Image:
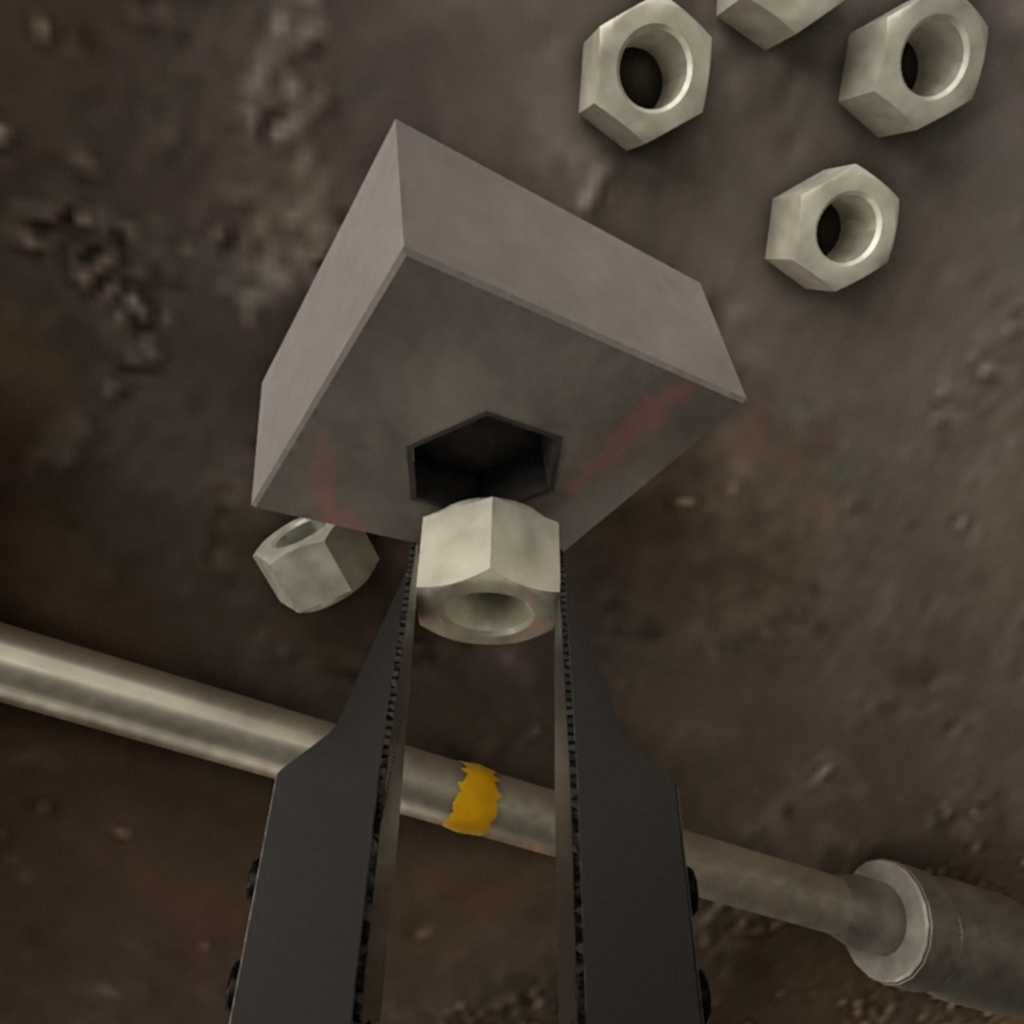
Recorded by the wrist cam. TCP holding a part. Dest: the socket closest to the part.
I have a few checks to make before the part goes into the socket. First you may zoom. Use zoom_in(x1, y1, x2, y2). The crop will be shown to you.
zoom_in(300, 350, 650, 700)
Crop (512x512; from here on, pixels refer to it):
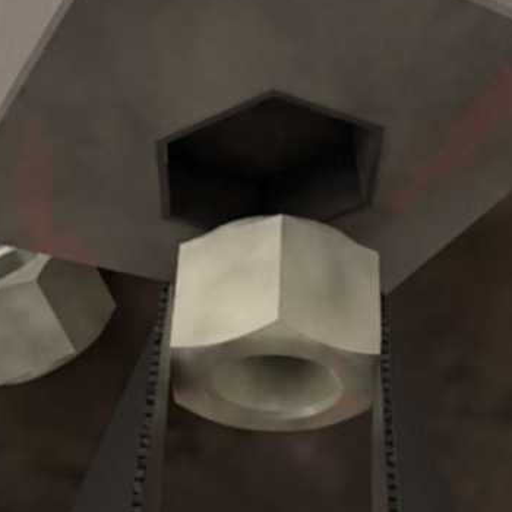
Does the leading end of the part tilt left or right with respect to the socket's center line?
Right
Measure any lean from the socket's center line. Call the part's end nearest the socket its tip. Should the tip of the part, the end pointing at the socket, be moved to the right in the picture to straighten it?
No
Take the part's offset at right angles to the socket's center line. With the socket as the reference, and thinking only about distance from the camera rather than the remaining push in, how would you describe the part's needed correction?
Closer to the camera
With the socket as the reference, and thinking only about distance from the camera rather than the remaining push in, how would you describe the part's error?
Further from the camera than the target
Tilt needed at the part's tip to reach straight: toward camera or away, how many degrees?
Toward, 2°
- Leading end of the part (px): (278, 267)
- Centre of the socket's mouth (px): (269, 174)
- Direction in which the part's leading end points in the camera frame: [0.01, -0.82, 0.58]
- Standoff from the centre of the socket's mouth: 6 mm
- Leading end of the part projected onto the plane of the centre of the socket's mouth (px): (272, 224)
